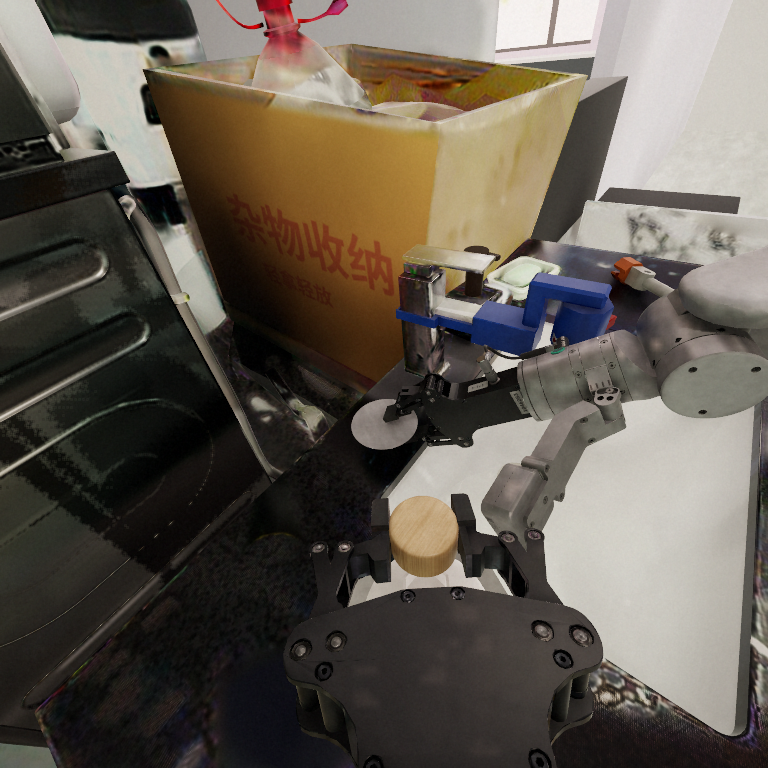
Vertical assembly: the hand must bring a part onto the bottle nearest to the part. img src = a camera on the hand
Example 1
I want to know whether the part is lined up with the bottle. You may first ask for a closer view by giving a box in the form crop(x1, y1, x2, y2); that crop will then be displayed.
crop(340, 520, 500, 680)
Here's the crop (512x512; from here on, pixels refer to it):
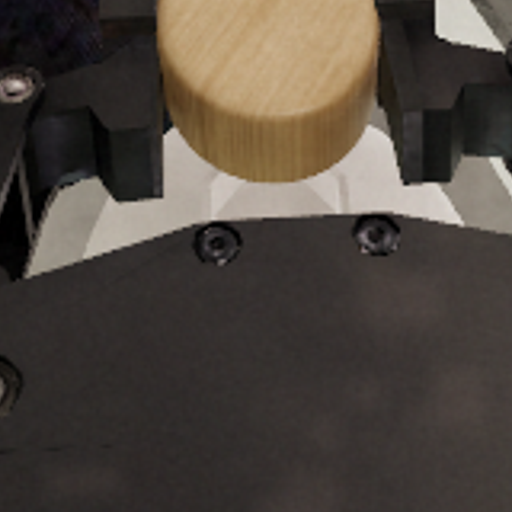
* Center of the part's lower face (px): (268, 78)
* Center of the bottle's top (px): (276, 210)
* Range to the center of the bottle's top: 20.8 cm
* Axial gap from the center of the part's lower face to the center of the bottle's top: 30.5 mm
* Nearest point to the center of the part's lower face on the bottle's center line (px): (271, 129)
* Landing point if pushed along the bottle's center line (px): (272, 162)
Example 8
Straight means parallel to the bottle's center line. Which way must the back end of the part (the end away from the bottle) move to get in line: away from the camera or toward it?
Toward it
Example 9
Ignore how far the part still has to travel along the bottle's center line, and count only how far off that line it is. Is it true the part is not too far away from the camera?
No
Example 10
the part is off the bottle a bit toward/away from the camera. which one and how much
away, 7.0 mm
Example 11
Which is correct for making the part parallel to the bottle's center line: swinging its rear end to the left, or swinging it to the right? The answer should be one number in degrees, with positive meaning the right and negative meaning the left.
-0.6
